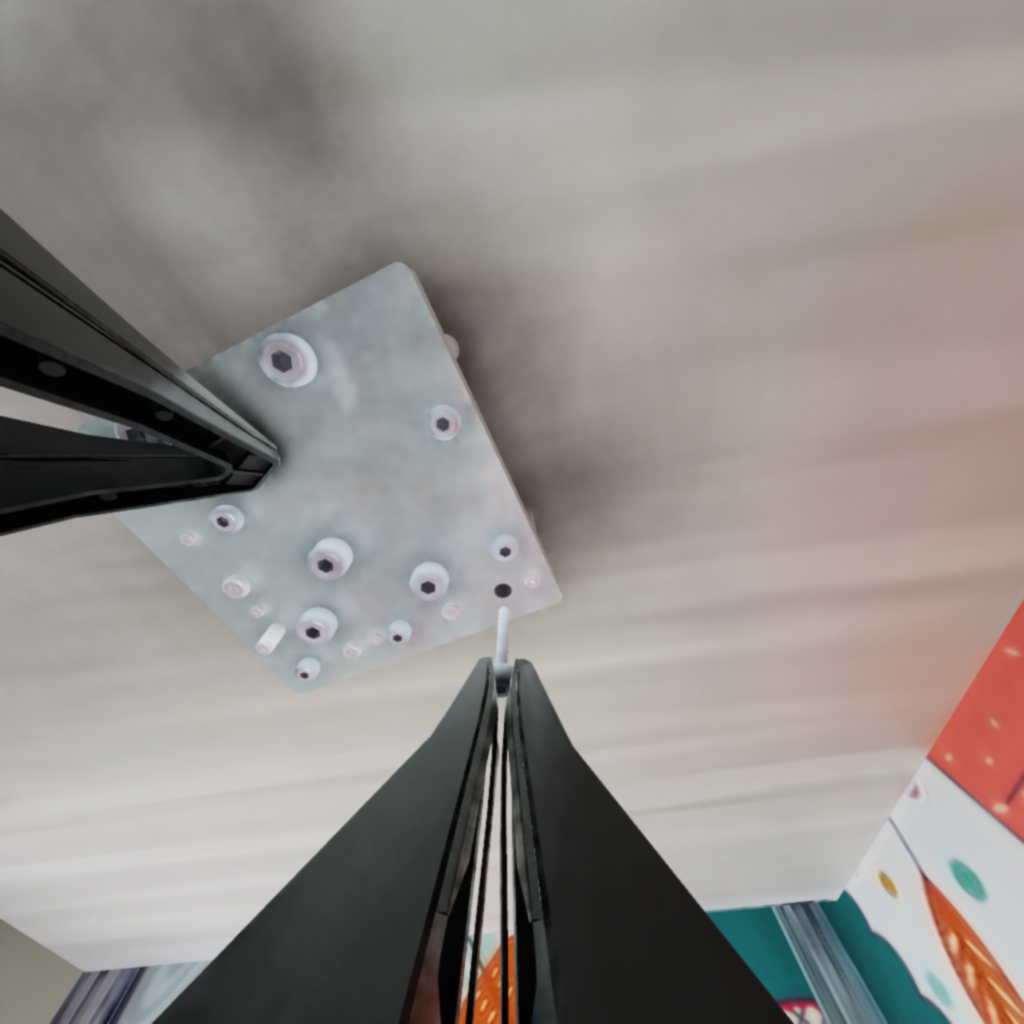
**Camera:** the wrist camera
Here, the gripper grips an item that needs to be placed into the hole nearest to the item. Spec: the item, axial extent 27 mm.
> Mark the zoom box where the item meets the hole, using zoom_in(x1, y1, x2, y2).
zoom_in(390, 530, 580, 720)
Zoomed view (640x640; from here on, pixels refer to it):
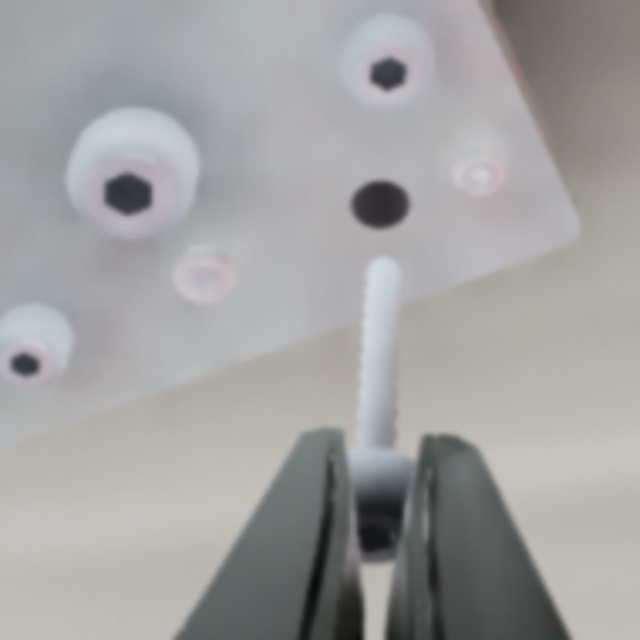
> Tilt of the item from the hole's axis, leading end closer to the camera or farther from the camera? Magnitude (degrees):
5° closer
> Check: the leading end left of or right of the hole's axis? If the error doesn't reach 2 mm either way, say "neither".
neither
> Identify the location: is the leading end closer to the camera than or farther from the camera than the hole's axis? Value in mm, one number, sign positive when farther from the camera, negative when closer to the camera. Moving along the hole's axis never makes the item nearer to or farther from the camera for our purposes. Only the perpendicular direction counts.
-4
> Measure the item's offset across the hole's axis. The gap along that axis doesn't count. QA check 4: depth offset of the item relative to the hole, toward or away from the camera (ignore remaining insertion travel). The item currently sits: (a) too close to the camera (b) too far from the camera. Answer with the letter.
a
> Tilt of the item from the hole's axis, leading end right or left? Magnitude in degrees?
3° right
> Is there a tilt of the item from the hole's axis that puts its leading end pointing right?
yes
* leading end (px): (384, 268)
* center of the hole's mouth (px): (380, 204)
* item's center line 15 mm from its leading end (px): (378, 401)
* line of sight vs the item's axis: 45°
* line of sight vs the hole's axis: 37°
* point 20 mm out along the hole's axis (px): (385, 341)
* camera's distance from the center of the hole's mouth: 13.5 cm
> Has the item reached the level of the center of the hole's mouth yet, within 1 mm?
no
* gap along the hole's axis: 15 mm
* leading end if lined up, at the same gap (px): (383, 304)
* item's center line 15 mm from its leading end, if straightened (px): (388, 390)
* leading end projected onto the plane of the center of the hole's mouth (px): (380, 170)
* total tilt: 6°
